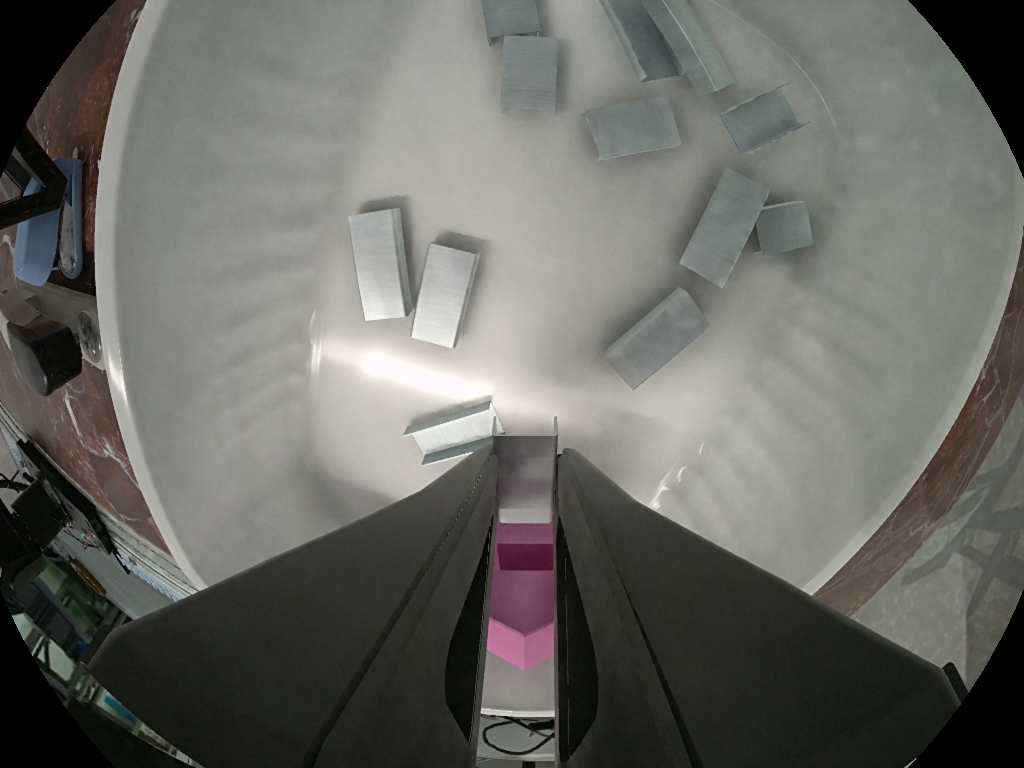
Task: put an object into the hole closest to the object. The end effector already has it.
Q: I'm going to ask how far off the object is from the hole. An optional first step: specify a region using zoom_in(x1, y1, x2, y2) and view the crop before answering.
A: zoom_in(400, 340, 680, 620)
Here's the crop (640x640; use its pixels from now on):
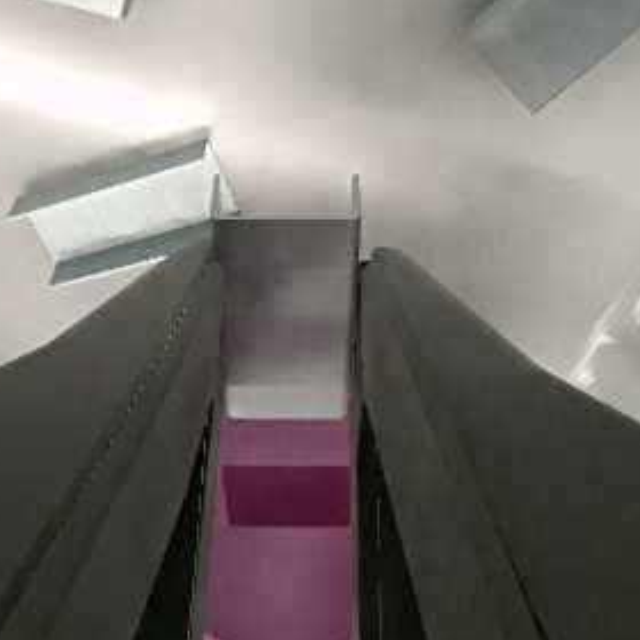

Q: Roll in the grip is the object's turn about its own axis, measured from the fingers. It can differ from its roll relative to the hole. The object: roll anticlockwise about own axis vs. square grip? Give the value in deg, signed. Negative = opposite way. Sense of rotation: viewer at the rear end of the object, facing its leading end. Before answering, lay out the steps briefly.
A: Across its leading end, its midline runs from (228,396) to (346,396)
Square in the fingers, that would run from (228,395) to (346,396)
So it's rolled about 1° anticlockwise
Final answer: +1

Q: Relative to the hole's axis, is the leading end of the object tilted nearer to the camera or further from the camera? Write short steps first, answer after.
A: If it were straight, the object would be seen about 44° from end-on
It's seen about 37° from end-on
Its rear end leans 44 - 37 = 7° nearer to the camera, so its leading end points further from the camera
Final answer: Further

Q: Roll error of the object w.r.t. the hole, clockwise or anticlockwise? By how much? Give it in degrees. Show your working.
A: Across its leading end, its midline runs from (228,396) to (346,396)
Matched to the hole, that would run from (228,395) to (346,396)
So it's rolled about 0°
Final answer: 0°

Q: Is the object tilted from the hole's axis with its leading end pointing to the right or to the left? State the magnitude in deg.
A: 0°

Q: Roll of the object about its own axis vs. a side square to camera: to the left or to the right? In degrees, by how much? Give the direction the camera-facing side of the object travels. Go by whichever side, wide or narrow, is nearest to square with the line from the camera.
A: Left, 1°

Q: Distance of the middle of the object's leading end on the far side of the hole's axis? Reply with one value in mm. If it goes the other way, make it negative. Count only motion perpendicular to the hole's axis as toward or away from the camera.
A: +2.2

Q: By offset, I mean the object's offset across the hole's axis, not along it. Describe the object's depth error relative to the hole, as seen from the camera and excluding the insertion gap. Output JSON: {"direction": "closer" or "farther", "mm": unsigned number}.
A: {"direction": "farther", "mm": 2.2}

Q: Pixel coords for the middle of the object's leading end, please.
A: (287,396)

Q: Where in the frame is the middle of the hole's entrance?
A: (288,495)

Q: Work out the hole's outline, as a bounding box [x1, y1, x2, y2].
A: [216, 464, 358, 526]

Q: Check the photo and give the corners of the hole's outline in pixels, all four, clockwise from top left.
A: (222,464), (355,465), (358,526), (216,525)

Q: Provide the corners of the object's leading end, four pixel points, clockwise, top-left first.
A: (229,374), (345,374), (347,418), (226,418)

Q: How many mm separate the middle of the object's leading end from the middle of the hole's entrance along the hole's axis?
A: 15.4 mm

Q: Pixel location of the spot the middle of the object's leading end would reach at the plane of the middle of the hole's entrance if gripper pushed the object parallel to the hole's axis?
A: (288,481)

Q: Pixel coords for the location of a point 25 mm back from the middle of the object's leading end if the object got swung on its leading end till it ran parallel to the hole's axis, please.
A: (285,209)

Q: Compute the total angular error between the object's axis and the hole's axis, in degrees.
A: 7°
